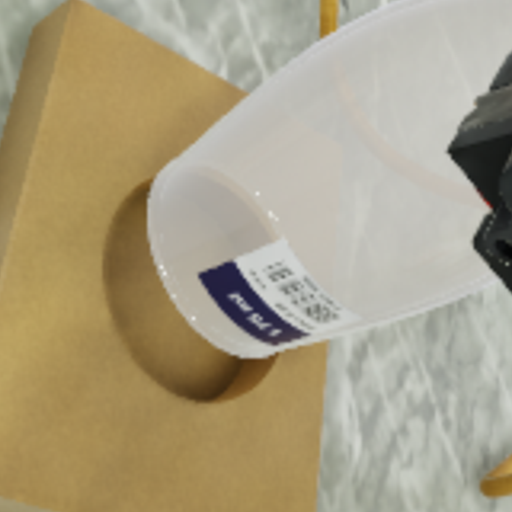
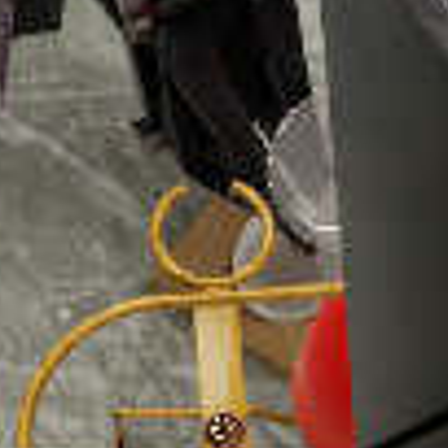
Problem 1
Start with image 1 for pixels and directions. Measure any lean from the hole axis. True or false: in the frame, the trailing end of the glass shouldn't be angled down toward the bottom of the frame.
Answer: False
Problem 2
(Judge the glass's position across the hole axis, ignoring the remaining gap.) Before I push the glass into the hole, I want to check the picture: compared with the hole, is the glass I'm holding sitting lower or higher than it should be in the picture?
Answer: higher
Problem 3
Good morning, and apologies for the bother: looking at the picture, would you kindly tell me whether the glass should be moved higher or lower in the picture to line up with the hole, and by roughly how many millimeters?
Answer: Lower, by 3.9 mm
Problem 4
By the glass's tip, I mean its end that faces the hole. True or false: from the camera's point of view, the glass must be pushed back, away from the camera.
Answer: False
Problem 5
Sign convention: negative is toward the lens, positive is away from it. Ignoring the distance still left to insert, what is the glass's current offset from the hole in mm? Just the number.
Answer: 3.2
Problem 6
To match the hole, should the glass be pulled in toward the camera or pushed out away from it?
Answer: Pulled in
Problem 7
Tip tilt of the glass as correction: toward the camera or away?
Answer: As correction, the tip should be tilted 11° away from the camera.
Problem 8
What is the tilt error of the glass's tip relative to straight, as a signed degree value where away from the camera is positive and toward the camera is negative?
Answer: -11°
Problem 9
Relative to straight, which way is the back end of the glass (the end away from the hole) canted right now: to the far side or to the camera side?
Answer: Far side
